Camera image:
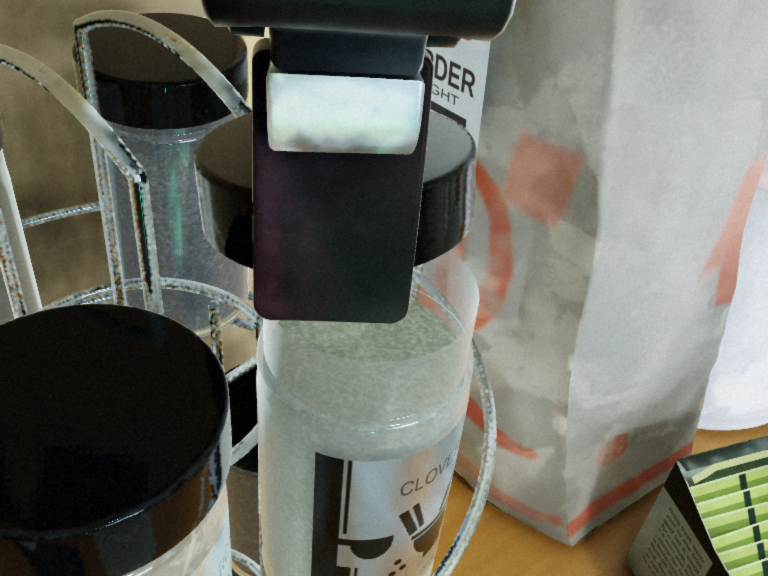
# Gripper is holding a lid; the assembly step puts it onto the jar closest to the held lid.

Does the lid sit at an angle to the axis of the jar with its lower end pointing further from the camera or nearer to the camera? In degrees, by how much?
9° nearer

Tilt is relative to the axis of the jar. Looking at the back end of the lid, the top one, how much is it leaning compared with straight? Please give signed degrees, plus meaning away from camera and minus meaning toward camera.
+9°

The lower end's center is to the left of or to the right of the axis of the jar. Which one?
left

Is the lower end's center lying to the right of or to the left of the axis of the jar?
left

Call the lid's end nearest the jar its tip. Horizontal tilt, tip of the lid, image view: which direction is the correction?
Left

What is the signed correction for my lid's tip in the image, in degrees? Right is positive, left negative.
-6°

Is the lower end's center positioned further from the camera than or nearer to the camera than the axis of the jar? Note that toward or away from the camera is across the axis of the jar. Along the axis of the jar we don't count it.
nearer
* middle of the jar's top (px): (366, 343)
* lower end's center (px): (339, 213)
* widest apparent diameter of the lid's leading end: 271 px
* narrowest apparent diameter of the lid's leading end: 118 px
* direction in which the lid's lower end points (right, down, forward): [0.01, 0.86, 0.51]
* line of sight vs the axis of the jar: 46°
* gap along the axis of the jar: 30 mm
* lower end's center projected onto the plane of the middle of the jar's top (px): (331, 342)
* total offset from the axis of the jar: 7 mm
